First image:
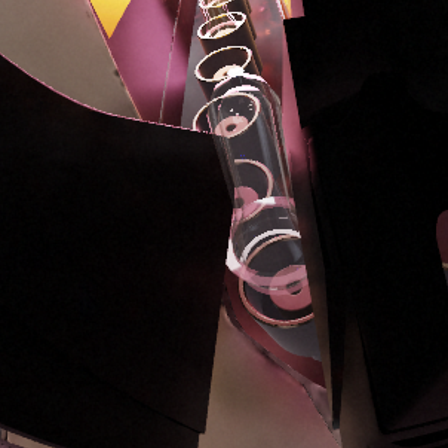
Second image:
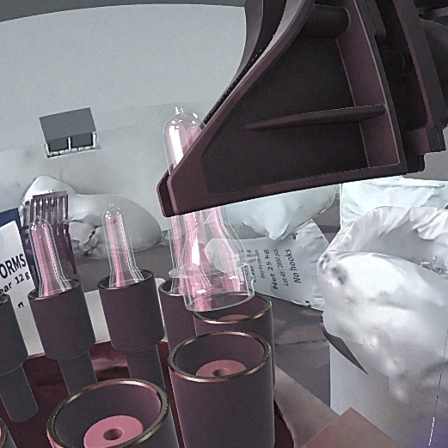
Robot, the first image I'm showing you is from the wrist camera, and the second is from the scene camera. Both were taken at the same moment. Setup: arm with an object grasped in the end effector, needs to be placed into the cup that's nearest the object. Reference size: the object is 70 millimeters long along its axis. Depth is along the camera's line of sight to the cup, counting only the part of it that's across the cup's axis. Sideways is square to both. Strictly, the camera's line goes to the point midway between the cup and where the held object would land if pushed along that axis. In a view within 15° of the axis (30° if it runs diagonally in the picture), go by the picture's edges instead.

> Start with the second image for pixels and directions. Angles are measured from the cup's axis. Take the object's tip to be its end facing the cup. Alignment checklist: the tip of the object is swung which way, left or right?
right
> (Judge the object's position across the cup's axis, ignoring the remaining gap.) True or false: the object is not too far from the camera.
False
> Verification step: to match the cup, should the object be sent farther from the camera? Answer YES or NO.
NO
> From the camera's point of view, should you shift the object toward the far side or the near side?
The near side
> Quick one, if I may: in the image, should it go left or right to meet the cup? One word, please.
left
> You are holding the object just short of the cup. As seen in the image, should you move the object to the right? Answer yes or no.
No
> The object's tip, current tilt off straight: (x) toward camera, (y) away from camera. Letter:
x
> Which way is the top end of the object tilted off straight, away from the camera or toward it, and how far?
Away from the camera, 7 degrees
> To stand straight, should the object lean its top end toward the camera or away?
toward
